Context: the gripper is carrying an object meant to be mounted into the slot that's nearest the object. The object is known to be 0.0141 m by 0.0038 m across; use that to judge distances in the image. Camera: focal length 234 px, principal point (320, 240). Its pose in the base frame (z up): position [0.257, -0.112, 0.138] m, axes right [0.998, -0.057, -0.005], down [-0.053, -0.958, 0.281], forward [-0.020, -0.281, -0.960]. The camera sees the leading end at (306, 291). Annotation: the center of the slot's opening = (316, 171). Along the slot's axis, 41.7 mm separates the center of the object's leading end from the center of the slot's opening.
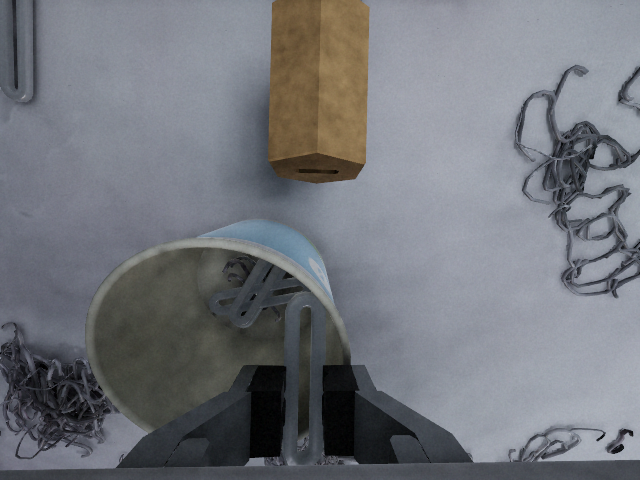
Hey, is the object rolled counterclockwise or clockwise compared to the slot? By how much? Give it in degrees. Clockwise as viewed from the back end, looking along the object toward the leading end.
Clockwise, 13°

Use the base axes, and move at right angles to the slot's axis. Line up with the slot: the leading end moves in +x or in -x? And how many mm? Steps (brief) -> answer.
Move right ≈ 2.6 mm, along [1.00, -0.09, -0.03]
Move away from the camera ≈ -0.7 mm, along [-0.06, -0.28, -0.96]
x: 2.6 × 1.0 + -0.7 × -0.06 = 2.6 mm
Answer: +x, 2.6 mm

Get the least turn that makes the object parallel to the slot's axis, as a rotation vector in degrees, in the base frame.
[1, 0, 0]

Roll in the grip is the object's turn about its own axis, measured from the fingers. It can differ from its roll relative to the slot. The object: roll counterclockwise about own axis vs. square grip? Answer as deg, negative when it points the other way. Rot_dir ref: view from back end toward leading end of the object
-11

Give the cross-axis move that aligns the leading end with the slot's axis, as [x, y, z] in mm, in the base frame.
[2.7, -0.1, 0.5]

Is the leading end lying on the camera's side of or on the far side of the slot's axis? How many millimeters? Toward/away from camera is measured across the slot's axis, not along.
Far side, 0.7 mm

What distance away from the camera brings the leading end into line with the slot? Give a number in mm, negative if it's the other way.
-0.7

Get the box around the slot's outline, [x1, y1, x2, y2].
[295, 168, 338, 173]

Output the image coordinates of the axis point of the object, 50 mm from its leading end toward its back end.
(303, 438)

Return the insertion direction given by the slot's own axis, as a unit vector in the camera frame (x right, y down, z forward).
[0.02, -1.00, 0.01]

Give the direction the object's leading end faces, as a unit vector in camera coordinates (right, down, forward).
[0.02, -1.00, 0.02]

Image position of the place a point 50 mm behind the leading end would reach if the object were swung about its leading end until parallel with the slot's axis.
(302, 437)

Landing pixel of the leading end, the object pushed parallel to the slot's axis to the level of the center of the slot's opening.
(309, 171)
